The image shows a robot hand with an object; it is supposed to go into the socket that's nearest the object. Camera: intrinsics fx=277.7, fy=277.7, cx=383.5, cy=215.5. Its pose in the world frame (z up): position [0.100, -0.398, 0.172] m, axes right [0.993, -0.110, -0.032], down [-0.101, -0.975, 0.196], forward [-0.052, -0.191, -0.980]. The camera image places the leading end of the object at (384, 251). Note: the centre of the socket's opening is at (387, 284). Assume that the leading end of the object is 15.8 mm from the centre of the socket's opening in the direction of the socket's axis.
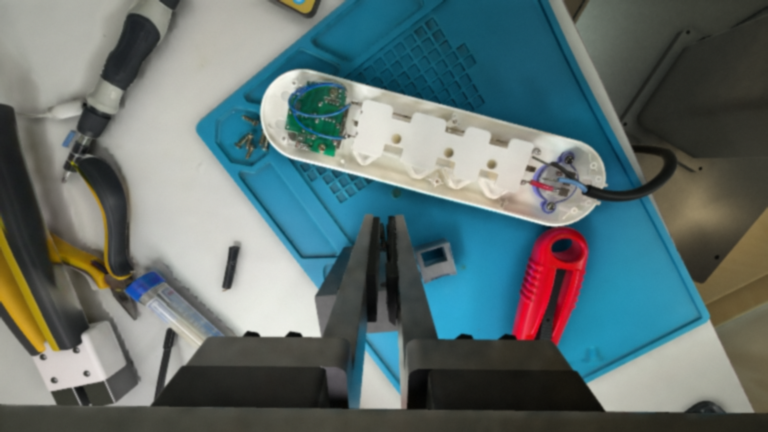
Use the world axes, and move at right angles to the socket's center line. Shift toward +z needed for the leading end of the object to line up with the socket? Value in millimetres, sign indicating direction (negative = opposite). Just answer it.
2.0
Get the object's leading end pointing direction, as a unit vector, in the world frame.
[0.00, -1.00, 0.00]
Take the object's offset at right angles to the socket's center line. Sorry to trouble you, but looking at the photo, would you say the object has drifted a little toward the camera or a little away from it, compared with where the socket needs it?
away
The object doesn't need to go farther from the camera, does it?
No, it doesn't.
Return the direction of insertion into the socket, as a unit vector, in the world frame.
[0.00, -1.00, 0.00]
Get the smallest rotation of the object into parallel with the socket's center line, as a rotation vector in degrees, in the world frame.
[0, 0, 0]
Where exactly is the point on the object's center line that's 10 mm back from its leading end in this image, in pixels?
(382, 231)
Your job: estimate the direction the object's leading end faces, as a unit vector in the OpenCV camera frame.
[0.11, 0.98, 0.19]
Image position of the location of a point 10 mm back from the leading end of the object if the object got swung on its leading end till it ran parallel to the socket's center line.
(382, 231)
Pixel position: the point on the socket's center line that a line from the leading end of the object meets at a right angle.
(383, 253)
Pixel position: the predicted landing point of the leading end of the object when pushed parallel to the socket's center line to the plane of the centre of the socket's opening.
(387, 282)
